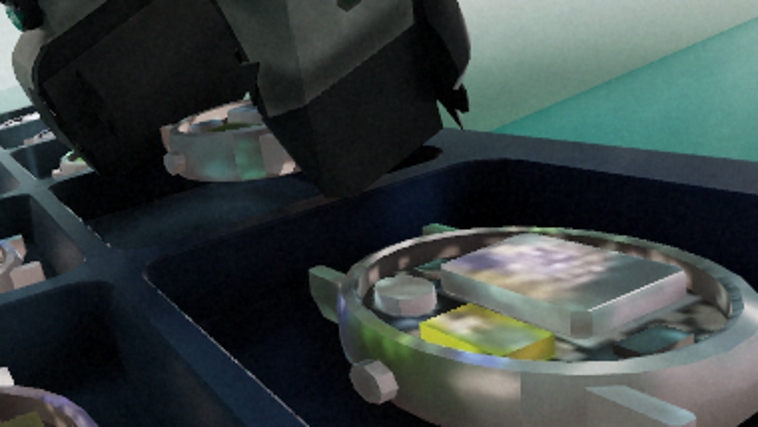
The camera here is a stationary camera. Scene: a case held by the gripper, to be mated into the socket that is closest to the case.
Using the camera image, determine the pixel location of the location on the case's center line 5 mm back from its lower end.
[262, 133]
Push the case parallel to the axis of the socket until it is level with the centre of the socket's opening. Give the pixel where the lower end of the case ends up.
[268, 169]
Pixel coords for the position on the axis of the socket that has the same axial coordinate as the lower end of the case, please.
[207, 161]
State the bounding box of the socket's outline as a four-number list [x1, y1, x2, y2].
[44, 121, 458, 255]
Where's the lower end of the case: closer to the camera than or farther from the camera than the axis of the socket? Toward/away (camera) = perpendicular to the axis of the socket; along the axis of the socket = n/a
closer
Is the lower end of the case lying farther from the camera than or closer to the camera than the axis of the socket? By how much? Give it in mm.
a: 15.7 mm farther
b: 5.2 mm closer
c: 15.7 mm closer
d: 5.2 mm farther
b
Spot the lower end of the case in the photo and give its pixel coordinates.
[266, 157]
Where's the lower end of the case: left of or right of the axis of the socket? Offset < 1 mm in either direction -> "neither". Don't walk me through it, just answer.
right
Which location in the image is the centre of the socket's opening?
[209, 172]
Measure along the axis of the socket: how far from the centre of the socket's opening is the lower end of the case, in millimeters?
2.6 mm
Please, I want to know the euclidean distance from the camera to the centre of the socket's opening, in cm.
14.1 cm
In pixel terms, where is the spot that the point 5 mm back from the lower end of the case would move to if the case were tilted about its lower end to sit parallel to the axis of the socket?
[262, 133]
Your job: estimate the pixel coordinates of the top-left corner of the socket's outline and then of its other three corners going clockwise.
[44, 186], [262, 121], [458, 151], [121, 255]
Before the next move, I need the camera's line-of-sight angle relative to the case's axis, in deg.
76
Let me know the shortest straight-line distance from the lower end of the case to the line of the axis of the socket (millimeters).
12.8
